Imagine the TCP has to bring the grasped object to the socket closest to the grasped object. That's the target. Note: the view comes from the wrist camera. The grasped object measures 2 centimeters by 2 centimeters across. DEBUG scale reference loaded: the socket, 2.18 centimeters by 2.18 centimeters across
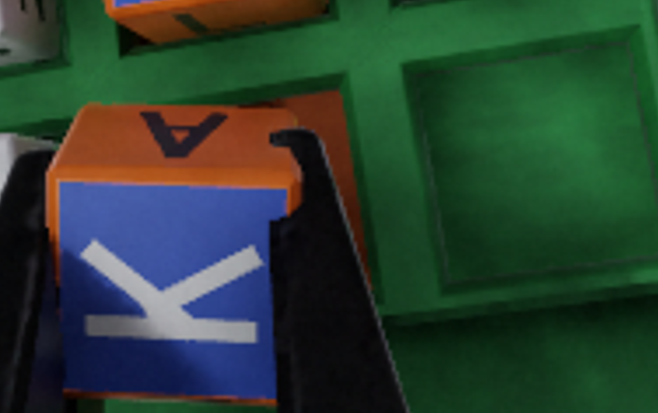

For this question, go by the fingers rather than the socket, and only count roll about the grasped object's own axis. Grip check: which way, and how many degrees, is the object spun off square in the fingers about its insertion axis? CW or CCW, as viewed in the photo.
CW 6°
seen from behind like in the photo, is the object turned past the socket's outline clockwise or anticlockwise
clockwise
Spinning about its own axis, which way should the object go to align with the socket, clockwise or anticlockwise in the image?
It should go anticlockwise.
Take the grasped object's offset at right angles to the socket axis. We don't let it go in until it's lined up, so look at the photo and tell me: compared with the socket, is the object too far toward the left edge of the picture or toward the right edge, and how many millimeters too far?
Toward the left edge, 3.6 mm
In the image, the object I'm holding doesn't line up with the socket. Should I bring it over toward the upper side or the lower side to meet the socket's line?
upper
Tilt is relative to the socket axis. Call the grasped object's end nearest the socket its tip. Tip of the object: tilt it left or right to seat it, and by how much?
Right by 8°
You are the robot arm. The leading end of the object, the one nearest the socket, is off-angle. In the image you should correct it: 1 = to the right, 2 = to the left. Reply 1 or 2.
1
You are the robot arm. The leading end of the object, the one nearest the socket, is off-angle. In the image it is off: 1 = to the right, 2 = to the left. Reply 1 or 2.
2
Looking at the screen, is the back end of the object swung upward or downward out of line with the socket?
downward
